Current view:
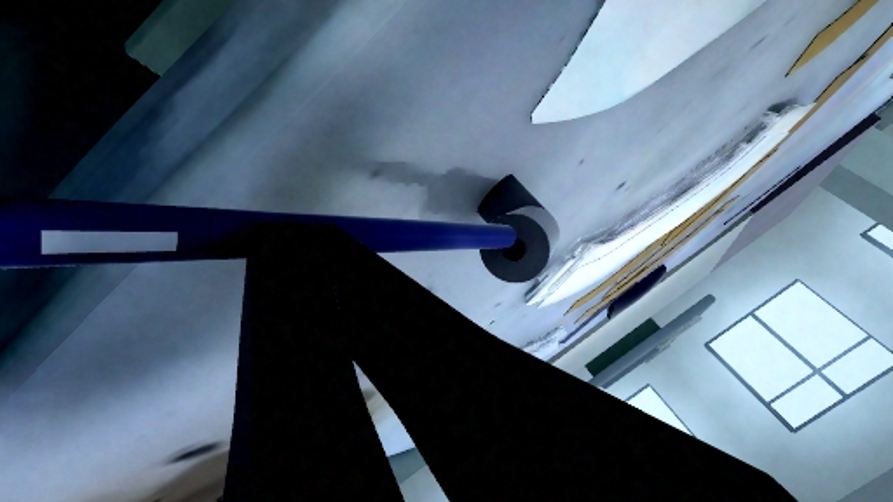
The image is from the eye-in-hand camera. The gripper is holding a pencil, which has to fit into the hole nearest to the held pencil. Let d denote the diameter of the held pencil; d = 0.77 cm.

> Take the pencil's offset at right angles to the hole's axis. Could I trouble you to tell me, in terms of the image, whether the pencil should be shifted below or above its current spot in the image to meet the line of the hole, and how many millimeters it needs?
Below, 5 mm

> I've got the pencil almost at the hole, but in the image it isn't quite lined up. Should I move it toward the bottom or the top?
bottom

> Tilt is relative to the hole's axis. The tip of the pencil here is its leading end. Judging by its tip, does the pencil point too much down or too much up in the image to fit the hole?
down

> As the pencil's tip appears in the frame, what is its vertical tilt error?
Tip tilted down

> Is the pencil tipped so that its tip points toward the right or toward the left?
Its tip points toward the right.

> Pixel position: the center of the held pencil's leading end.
(508, 236)

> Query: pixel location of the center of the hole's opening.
(513, 249)

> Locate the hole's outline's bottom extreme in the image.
(513, 261)

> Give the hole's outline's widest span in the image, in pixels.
24 px

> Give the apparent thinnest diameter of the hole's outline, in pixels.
23 px

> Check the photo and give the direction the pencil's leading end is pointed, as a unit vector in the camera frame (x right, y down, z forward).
[0.62, -0.03, 0.79]

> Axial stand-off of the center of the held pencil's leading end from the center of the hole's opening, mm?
Unclear from nearly end-on: roughly 0 to 10 mm. A side view would settle it.

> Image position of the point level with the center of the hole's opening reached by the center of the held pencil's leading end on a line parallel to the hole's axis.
(511, 234)
